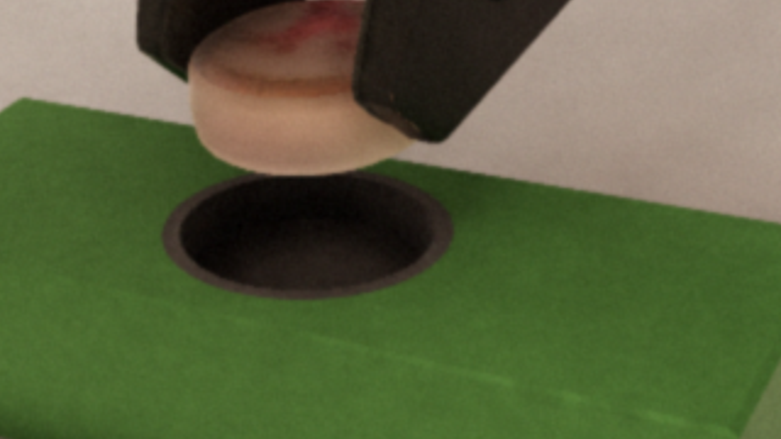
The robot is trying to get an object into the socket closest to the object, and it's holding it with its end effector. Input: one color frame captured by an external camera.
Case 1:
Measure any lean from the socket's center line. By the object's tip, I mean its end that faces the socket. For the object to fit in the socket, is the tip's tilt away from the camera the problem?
Yes
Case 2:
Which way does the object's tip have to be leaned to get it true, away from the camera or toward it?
Toward
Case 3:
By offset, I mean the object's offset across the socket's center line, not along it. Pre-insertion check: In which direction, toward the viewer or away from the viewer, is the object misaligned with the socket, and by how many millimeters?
Away from the viewer, 1.5 mm
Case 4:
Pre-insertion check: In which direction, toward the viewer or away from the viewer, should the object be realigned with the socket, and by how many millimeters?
Toward the viewer, 1.5 mm
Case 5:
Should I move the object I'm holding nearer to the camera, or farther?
I should move it nearer.
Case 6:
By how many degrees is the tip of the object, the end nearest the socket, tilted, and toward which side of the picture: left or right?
3.0° to the right
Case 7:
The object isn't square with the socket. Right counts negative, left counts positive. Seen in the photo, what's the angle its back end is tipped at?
3.0°
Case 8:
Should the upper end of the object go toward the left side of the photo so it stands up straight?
No
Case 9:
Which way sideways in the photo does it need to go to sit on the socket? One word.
left
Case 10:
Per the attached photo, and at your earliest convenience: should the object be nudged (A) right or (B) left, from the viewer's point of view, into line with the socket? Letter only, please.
B
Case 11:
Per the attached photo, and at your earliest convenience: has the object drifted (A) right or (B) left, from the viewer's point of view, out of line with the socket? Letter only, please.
A
